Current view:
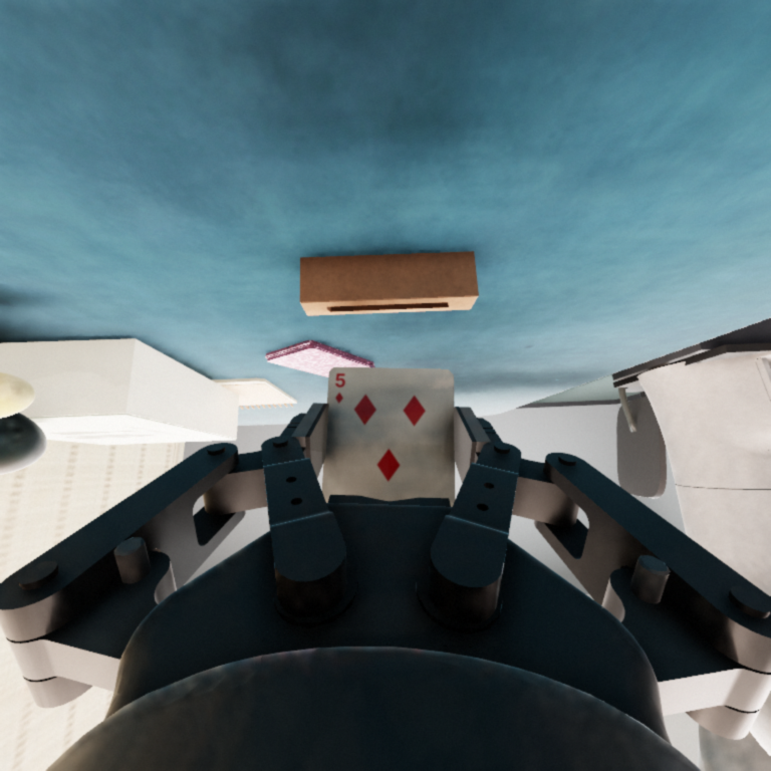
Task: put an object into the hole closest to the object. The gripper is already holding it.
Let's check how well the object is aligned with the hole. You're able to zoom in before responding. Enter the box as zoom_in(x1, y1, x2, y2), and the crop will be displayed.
zoom_in(200, 210, 510, 520)
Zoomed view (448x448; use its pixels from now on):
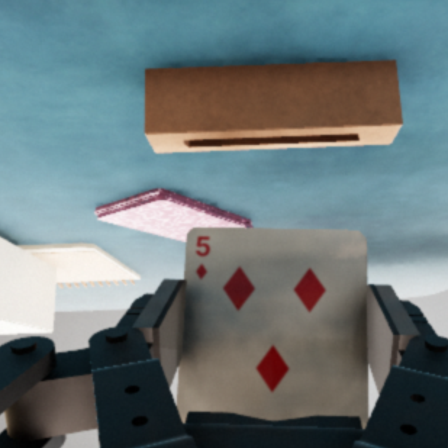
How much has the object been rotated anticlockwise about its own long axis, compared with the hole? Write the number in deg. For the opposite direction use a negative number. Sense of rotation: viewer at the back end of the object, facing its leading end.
+1
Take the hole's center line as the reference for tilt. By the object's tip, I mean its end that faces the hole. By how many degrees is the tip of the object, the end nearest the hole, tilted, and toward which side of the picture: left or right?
4° to the right
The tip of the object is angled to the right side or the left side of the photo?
It is angled to the right side.
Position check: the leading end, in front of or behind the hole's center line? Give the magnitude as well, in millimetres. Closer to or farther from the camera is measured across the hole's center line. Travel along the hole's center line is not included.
2 mm behind
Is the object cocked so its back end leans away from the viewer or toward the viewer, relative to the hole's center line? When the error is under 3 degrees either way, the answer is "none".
none
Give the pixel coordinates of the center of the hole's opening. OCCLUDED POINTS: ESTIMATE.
[272, 140]
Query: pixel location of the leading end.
[277, 229]
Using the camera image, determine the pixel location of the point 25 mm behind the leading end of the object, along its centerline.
[275, 306]
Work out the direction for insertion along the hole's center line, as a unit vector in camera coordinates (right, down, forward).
[-0.04, -0.98, 0.21]
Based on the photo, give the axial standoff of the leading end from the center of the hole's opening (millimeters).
30
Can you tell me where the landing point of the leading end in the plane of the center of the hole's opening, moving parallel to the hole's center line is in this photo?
[273, 142]
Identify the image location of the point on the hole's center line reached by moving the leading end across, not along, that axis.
[276, 228]
